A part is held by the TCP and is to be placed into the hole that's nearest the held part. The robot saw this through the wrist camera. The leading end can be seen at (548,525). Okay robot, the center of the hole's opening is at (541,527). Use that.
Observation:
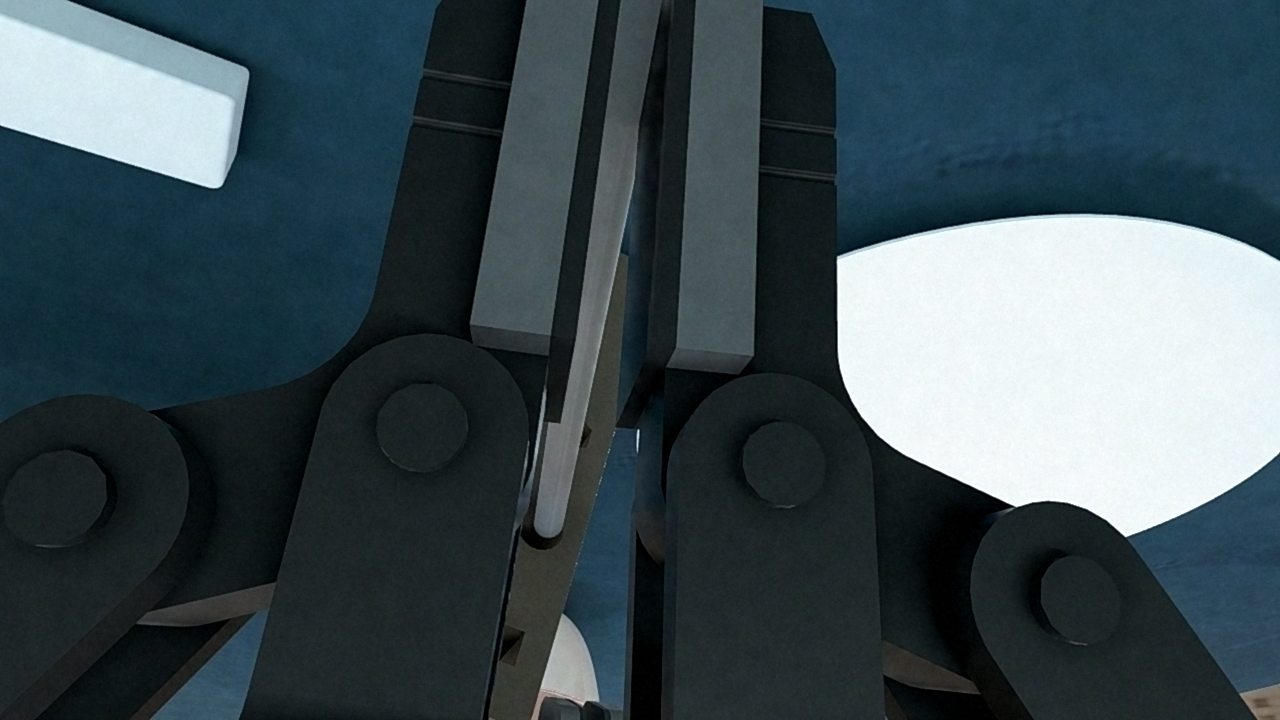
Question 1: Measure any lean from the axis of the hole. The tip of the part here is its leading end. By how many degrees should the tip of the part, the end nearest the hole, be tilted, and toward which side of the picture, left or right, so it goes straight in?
13° to the left
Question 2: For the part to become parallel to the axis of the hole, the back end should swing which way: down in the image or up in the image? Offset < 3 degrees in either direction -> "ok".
Up
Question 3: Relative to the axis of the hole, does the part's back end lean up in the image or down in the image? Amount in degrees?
4 degrees down
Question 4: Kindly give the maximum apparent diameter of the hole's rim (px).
47
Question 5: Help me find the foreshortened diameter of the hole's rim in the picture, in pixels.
42
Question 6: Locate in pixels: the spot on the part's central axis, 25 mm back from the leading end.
(557,474)
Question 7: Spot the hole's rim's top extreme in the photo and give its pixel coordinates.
(542,506)
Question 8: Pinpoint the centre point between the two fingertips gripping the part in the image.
(633,57)
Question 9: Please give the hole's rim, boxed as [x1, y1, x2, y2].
[518, 505, 563, 550]
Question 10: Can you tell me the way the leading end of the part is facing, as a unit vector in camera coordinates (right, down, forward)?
[-0.15, 0.53, 0.83]
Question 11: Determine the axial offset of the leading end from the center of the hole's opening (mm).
2.4
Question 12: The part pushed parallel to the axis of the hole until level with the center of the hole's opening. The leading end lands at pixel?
(544,530)
